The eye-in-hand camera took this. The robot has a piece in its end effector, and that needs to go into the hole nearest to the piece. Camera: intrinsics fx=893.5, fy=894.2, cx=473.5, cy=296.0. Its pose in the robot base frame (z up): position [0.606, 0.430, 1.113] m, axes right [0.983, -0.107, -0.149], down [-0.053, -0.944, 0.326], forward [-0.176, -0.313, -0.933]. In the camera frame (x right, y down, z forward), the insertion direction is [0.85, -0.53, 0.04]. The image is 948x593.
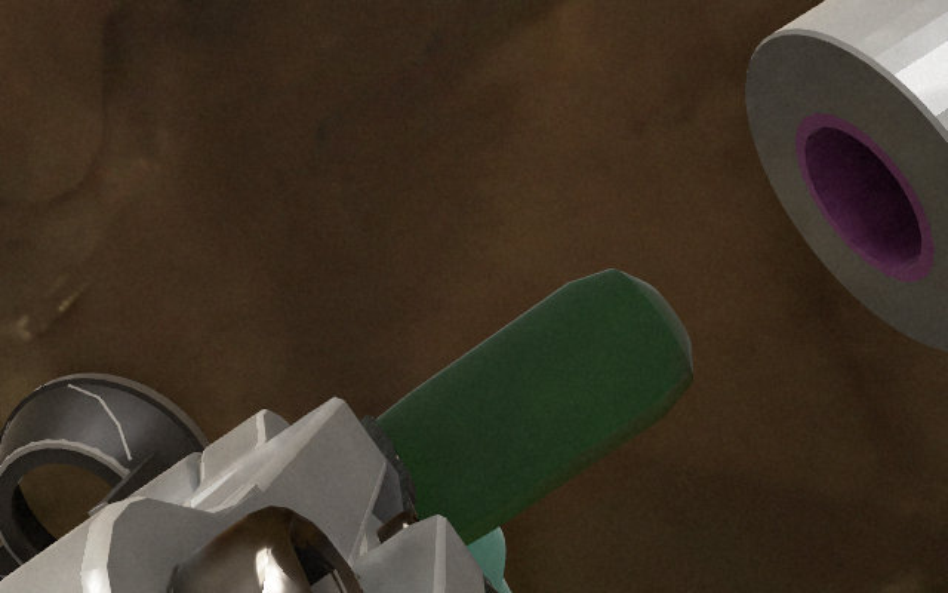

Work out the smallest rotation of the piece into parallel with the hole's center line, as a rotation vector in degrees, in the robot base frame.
[0, 0, -1]
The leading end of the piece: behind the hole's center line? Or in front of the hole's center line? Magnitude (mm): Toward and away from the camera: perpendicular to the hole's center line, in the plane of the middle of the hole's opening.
1.6 mm in front
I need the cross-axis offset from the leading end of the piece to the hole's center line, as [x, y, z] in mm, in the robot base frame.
[0.1, -1.2, -1.2]
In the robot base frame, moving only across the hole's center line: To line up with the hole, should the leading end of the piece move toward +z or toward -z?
-z
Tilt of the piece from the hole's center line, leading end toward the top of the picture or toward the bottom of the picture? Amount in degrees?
1 deg up
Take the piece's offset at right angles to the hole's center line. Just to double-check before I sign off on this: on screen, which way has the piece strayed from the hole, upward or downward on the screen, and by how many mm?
Upward, 0.6 mm
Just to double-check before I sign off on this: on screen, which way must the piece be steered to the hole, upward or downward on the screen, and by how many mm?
Downward, 0.6 mm
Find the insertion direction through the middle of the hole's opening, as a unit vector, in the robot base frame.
[0.85, 0.40, -0.33]
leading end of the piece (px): [668, 315]
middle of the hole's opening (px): [859, 198]
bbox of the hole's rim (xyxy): [804, 126, 921, 268]
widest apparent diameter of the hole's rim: 168 px
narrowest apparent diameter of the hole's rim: 75 px
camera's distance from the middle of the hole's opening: 15.1 cm
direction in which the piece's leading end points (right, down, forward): [0.84, -0.54, 0.03]
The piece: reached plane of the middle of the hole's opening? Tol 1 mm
no
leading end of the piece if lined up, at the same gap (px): [669, 320]
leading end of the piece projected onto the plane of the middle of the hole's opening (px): [861, 192]
